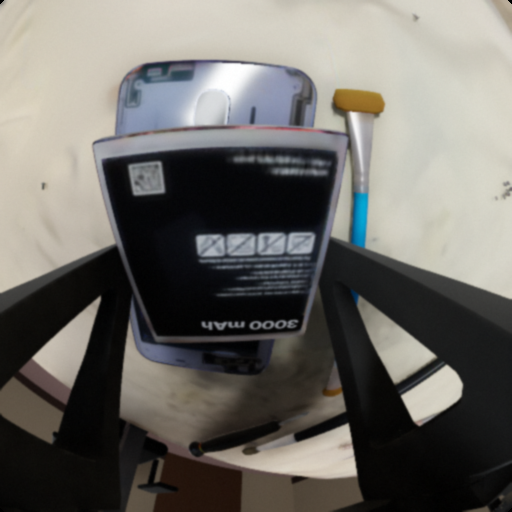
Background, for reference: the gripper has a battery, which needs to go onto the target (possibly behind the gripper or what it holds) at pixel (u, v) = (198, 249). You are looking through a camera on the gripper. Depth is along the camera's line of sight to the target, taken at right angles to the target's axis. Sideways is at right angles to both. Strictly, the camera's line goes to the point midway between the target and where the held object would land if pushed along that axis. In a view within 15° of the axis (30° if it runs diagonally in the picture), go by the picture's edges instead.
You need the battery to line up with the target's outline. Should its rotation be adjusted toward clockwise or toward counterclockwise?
It should be adjusted toward clockwise.
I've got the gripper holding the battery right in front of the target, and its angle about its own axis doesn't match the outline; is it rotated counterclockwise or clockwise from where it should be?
It's rotated 5° counterclockwise from where it should be.
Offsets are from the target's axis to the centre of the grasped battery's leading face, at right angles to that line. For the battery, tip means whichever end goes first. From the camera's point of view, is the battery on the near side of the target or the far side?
The near side.
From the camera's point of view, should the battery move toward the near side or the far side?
Toward the far side.
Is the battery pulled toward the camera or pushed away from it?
pulled
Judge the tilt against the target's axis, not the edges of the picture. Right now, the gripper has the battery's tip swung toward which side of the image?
Left
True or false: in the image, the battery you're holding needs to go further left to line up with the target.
True
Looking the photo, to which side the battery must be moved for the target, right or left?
Left
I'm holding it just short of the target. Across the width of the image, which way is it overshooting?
To the right.
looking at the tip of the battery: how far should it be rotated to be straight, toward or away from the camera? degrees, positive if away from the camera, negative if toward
+9°
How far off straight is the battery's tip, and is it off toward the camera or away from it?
9°, toward the camera
